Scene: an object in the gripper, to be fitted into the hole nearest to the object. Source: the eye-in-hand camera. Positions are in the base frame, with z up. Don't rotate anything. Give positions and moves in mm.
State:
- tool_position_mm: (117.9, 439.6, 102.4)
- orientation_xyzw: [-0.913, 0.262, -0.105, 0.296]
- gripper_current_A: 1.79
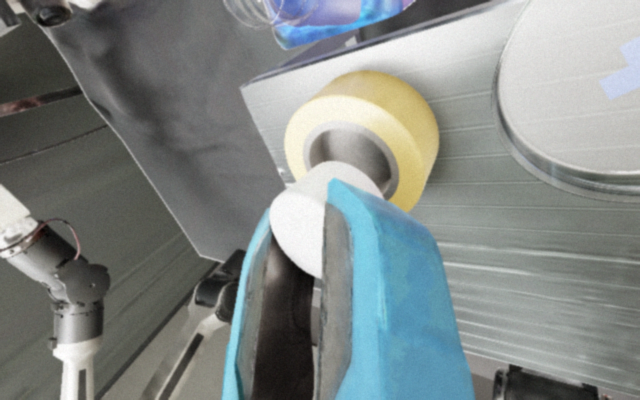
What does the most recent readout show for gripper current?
1.79 A
